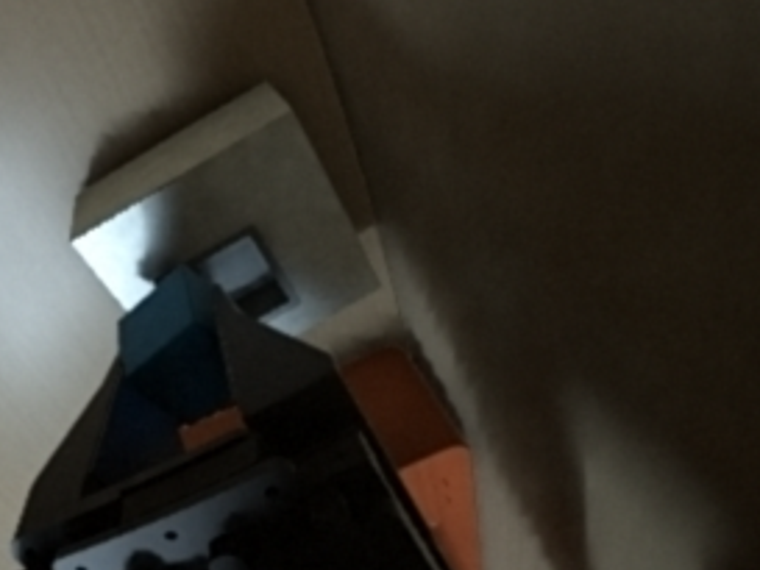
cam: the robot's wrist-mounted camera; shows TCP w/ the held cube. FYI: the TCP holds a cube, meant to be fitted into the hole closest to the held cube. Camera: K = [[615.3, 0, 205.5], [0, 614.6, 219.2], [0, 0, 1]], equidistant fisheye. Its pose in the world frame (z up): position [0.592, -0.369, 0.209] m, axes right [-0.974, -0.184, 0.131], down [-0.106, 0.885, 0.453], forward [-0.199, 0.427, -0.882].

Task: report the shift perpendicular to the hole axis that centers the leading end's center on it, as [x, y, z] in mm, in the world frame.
[-18.3, -1.2, 0.0]
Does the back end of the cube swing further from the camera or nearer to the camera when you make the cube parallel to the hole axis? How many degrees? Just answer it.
nearer, 1 degree
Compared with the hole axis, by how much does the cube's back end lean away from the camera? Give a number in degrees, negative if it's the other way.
+1
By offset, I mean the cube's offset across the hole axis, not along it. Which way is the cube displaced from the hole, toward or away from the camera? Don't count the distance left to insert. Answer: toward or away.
toward
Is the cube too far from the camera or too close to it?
Too close to the camera, by 5 mm.
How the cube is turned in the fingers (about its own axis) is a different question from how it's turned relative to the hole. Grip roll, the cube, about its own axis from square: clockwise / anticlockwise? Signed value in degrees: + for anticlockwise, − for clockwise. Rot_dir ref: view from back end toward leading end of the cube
+14
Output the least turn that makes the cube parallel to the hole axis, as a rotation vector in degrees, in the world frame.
[1, 0, 0]
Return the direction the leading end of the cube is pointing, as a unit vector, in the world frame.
[0.01, -0.01, -1.00]
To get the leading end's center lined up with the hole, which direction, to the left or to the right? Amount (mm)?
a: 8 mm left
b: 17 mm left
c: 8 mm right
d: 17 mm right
d
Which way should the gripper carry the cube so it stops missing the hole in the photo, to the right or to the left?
It should carry it to the right.
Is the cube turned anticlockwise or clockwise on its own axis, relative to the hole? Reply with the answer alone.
anticlockwise
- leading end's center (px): (181, 316)
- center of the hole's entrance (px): (229, 292)
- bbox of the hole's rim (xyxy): [164, 235, 290, 344]
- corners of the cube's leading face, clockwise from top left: (115, 320), (181, 261), (245, 312), (180, 365)
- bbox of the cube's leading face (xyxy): [115, 261, 245, 365]
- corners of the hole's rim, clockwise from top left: (164, 283), (249, 235), (290, 301), (211, 344)
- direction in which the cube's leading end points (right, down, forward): [-0.14, -0.46, 0.87]
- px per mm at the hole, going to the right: 2.9
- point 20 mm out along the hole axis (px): (239, 327)
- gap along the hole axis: 15 mm
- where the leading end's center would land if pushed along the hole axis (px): (176, 291)
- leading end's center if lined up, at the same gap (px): (237, 317)
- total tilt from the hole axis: 1 degree
